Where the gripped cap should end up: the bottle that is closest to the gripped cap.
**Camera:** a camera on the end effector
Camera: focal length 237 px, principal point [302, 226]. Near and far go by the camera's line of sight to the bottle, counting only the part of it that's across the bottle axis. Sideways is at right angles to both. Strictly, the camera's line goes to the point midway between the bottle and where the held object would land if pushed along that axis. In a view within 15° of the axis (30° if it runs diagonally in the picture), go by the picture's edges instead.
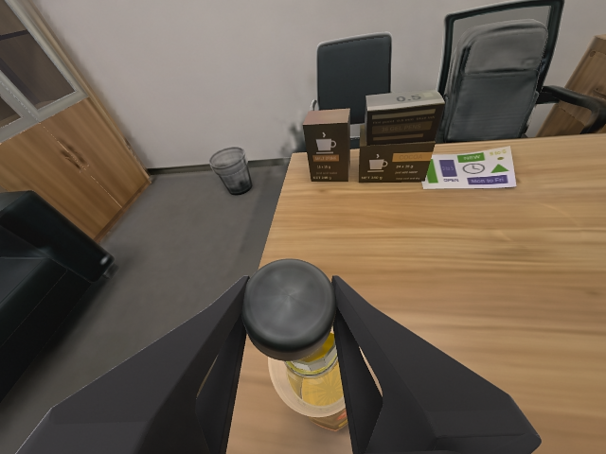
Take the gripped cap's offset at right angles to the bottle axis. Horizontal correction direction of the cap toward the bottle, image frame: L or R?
R
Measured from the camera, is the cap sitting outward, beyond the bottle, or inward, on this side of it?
Inward
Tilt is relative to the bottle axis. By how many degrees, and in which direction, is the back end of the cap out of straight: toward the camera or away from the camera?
5°, toward the camera
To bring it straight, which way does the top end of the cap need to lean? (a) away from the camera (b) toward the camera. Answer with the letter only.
a
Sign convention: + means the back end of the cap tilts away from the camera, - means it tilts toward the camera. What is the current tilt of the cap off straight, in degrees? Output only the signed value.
-5
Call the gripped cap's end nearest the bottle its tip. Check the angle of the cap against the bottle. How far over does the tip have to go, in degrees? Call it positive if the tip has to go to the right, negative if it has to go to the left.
+9°
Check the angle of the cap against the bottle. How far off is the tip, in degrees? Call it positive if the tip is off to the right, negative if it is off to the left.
-9°
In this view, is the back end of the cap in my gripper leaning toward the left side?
No
